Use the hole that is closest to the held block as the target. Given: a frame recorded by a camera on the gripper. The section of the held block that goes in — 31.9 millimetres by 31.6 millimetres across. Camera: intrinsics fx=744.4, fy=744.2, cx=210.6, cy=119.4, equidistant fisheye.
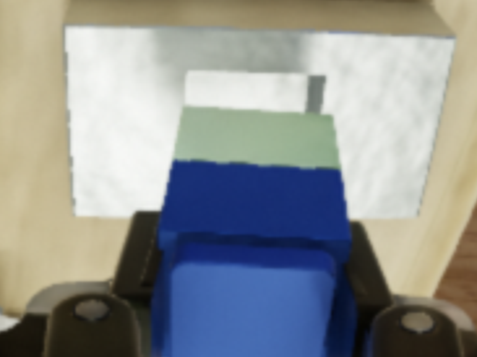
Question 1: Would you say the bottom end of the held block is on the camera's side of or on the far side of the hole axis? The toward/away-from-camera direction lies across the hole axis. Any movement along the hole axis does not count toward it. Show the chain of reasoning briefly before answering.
Leading end at x=253, y=172, hole at x=252, y=134
Gap along the axis ≈ 21.6 mm
Pushed straight in, it lands at x=244, y=123
Its miss has a component of 11.6 px towards the camera
Scale that way ≈ 3.57 px/mm
Offset = 11.6 / 3.57 = 3.2 mm
Answer: Camera's side
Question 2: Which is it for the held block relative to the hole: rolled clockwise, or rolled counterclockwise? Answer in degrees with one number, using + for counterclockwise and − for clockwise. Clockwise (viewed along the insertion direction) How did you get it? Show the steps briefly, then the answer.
Across its leading end, its midline runs from x=181, y=168 to x=325, y=176
Matched to the hole, that would run from x=181, y=168 to x=325, y=177
So it's rolled about 1° counterclockwise
Answer: +1
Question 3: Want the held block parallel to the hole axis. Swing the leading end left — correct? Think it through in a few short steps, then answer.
Leading end at x=253, y=172
30 mm back along its center line: x=252, y=263
If it were straight, that would be at x=269, y=262
The difference has a component of 16.3 px left
At about 5.47 px/mm, that's 16.3 / 5.47 = 3.0 mm
Its back end leans asin(3.0 / 30) = 6° that way, so its leading end points right
Answer: Yes
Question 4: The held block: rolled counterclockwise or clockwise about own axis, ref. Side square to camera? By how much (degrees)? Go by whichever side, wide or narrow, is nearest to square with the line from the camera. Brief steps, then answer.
Across its leading end, its midline runs from x=181, y=168 to x=325, y=176
Square to the camera, that would run from x=181, y=172 to x=326, y=172
So it's rolled about 3° clockwise
Answer: Clockwise, 3 deg
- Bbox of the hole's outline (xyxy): [182, 70, 326, 190]
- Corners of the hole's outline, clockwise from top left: x=186, y=70, x=326, y=74, x=311, y=190, x=182, y=189
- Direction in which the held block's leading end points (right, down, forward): [0.05, -0.50, 0.87]
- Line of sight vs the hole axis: 31 deg
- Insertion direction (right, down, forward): [-0.05, -0.49, 0.87]
